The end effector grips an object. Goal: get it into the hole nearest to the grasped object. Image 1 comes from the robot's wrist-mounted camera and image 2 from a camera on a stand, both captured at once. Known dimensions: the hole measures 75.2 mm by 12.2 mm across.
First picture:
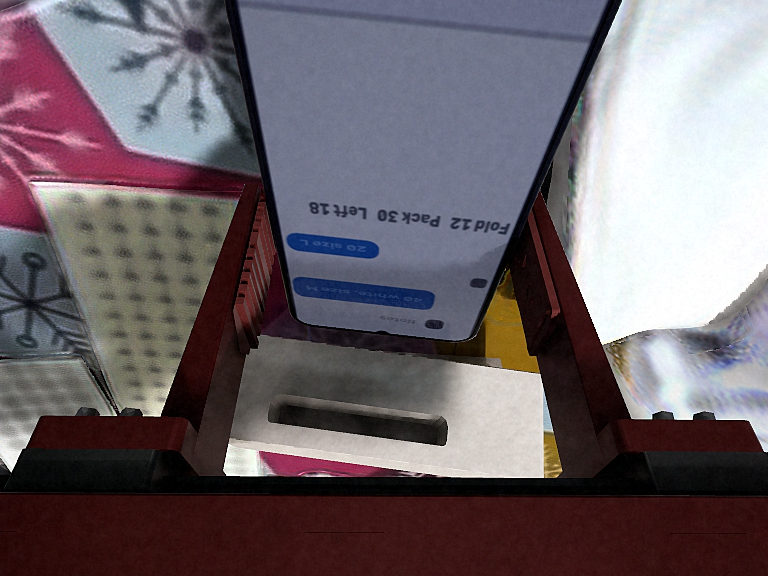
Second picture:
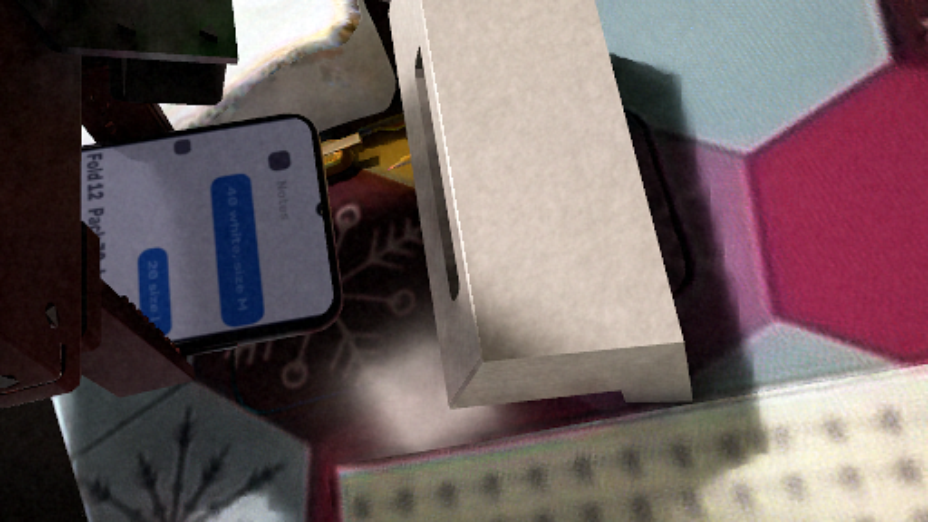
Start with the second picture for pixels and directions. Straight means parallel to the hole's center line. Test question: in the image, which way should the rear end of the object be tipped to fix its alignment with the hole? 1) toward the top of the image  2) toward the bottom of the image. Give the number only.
1

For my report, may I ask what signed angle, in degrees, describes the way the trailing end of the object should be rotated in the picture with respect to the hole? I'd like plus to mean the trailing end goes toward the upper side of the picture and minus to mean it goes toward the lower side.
+6°

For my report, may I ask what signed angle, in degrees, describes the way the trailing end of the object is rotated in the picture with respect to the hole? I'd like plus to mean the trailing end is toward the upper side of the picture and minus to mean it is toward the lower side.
-6°

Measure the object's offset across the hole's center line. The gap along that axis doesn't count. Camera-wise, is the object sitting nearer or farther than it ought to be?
farther

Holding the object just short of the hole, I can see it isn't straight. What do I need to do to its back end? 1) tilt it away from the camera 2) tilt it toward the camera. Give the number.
2

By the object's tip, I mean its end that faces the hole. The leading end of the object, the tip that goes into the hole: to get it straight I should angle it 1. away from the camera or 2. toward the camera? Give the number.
1

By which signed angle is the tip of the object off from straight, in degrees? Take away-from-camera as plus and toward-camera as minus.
-9°

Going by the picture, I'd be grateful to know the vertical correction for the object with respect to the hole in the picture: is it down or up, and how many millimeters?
Up, 11 mm

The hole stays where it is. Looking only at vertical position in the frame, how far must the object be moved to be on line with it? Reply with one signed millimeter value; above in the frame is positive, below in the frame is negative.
+11 mm
